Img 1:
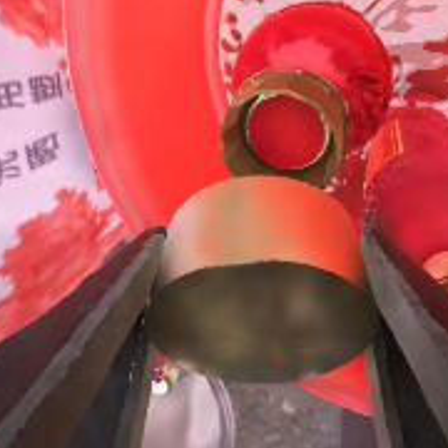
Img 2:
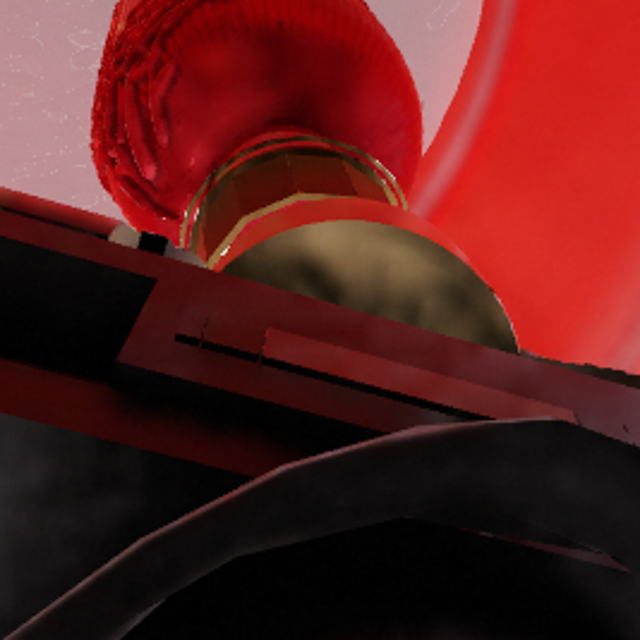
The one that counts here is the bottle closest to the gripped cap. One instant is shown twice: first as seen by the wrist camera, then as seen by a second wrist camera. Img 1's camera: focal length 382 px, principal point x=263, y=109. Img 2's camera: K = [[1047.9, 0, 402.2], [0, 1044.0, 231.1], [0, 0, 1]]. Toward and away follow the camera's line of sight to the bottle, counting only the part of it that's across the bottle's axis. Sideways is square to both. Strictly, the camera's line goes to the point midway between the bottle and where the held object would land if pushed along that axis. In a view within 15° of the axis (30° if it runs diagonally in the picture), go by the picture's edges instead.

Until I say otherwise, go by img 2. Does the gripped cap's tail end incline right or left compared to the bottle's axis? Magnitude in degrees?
left, 4 degrees
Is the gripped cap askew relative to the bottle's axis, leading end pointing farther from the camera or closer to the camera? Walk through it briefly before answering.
If it were straight, the gripped cap would be seen about 36° from end-on
It's seen about 17° from end-on
Its tail end leans 36 - 17 = 19° closer to the camera, so its leading end points farther from the camera
Final answer: farther
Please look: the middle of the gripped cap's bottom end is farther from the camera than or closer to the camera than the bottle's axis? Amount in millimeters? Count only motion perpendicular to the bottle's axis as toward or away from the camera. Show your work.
Img 2: leading end at x=344, y=346, bottle at x=312, y=291
Img 1: leading end at x=261, y=243, bottle at x=277, y=148
Let g be the gap along the axis, d the offset away from img 2's camera, and s the offset to the right in img 2
s ≈ 2.3 mm
In img 2 it looks 9.8 mm out along the axis: 0.53 g + 0.85 d - 0.01 s = 9.8
In img 1 it looks 23.4 mm out along the axis: 0.46 g - 0.52 d + 0.72 s = 23.4
Solving: g = 35.4 mm, d = -10.5 mm
Final answer: closer, 10.5 mm
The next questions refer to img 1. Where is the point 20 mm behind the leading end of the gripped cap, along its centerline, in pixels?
x=261, y=322
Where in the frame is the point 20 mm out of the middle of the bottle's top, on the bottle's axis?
x=263, y=177
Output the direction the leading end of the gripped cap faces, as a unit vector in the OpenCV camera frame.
[0.00, -0.54, 0.84]
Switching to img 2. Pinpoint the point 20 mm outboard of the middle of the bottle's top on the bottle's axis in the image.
x=330, y=349
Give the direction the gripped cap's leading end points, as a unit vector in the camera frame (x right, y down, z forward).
[-0.07, -0.19, 0.98]
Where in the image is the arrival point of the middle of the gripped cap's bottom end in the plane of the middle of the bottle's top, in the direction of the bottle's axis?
x=309, y=241
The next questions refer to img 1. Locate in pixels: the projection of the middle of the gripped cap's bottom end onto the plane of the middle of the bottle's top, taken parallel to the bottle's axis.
x=287, y=177
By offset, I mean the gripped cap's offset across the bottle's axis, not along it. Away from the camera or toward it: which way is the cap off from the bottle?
away
